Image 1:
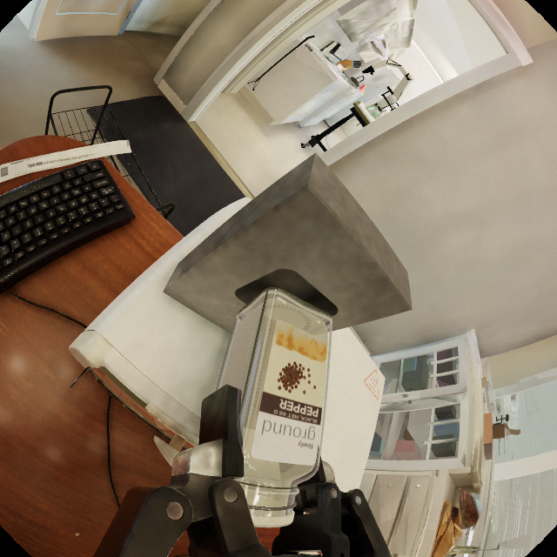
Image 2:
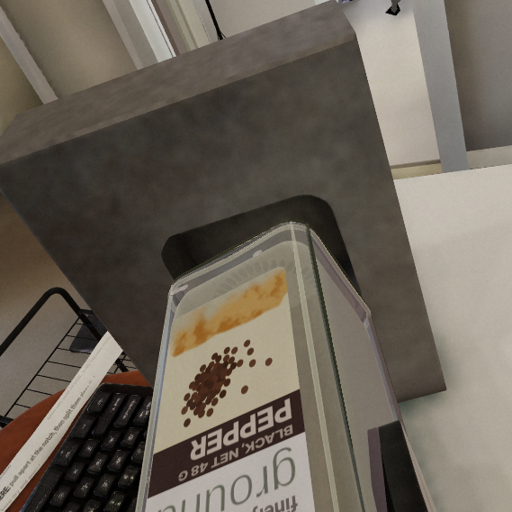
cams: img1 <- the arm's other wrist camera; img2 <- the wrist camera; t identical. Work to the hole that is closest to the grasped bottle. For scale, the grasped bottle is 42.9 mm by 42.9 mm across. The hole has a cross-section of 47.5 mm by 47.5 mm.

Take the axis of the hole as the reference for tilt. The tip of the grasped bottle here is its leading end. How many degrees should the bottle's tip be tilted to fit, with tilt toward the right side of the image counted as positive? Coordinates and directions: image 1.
2.5°
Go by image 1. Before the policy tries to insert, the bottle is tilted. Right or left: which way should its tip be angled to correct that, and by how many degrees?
Right, 2.5 degrees
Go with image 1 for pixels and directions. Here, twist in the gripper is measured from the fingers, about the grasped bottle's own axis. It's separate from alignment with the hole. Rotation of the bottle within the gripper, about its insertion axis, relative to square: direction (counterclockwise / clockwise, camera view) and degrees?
counterclockwise, 9.3°
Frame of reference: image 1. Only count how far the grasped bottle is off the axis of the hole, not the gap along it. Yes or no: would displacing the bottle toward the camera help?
Yes
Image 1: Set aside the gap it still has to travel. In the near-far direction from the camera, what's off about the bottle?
It's too far from the camera.
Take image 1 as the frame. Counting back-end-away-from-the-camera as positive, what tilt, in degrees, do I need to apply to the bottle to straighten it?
2.2 degrees
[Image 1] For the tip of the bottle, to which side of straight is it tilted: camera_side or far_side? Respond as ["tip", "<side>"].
["tip", "far_side"]
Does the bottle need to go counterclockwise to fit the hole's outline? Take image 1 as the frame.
No
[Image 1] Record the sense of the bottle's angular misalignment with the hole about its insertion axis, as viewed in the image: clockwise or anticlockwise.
anticlockwise
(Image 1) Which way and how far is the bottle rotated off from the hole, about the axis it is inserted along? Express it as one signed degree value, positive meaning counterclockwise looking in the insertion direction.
+12.0°
